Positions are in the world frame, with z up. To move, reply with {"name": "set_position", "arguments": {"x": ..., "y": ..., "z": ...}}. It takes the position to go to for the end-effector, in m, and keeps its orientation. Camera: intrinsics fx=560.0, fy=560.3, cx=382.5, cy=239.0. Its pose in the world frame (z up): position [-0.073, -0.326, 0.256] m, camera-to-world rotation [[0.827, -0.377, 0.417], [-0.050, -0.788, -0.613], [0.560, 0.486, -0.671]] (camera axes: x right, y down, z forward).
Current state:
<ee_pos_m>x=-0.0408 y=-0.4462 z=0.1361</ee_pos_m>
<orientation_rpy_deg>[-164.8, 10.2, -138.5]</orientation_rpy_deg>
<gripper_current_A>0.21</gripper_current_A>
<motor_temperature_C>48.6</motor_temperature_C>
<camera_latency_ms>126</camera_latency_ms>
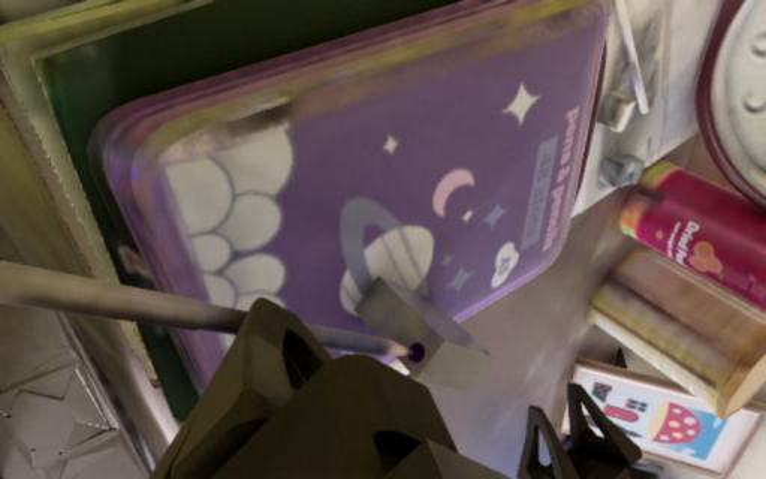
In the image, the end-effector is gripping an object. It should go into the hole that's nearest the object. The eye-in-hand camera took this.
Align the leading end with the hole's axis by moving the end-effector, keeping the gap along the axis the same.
{"name": "set_position", "arguments": {"x": -0.0406, "y": -0.4460, "z": 0.1357}}
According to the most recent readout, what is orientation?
[-164.8, 10.2, -138.5]
